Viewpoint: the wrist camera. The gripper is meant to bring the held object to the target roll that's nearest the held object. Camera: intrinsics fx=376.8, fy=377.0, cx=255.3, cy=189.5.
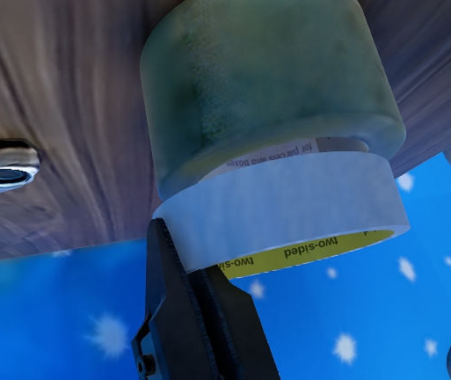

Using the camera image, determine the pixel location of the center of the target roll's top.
(282, 177)
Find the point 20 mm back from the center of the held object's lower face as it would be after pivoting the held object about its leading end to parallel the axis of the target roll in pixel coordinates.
(283, 249)
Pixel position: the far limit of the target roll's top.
(287, 204)
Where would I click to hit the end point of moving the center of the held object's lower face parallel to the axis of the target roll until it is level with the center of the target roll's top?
(263, 165)
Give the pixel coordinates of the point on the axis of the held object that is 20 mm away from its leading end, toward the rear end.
(283, 249)
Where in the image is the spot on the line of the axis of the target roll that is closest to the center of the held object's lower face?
(290, 209)
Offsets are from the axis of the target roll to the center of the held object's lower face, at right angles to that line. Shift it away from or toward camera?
Away
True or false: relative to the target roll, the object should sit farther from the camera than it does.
True
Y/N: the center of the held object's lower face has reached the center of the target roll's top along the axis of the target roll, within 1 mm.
no
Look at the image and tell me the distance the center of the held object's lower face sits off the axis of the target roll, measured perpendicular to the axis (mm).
24.1 mm
